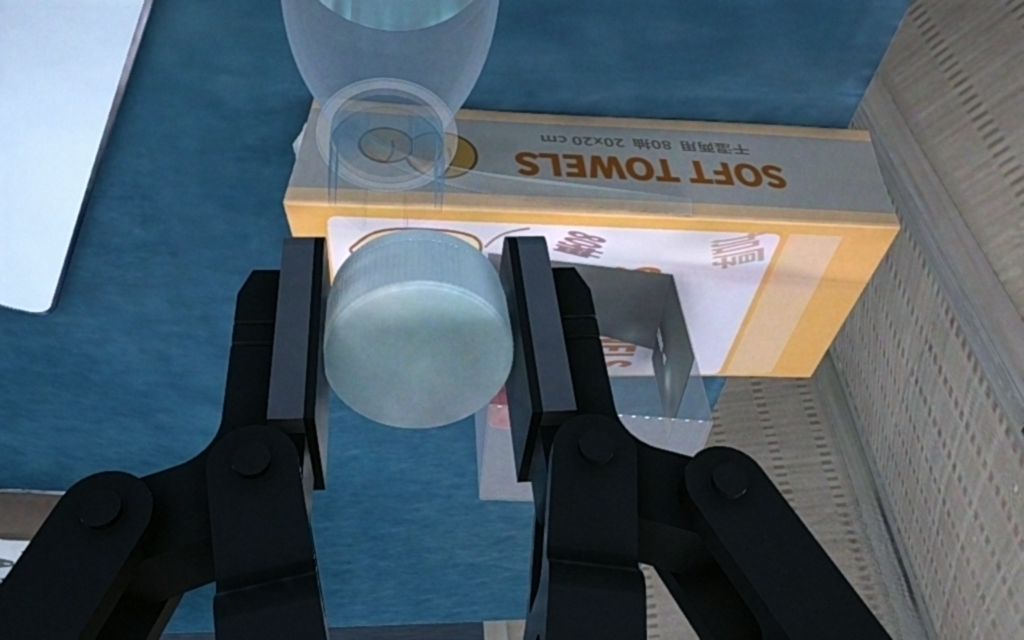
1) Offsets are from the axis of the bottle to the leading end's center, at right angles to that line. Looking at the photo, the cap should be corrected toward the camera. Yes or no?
No
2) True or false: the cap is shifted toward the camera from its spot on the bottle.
True
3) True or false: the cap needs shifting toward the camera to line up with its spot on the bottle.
False
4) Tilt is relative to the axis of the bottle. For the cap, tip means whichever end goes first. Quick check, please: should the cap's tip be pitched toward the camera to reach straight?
Yes
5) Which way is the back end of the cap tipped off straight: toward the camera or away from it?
The back end is tipped toward the camera.
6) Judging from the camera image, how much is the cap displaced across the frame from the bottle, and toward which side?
6 mm toward the right
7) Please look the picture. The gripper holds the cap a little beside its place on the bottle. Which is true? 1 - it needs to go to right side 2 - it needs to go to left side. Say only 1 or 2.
2
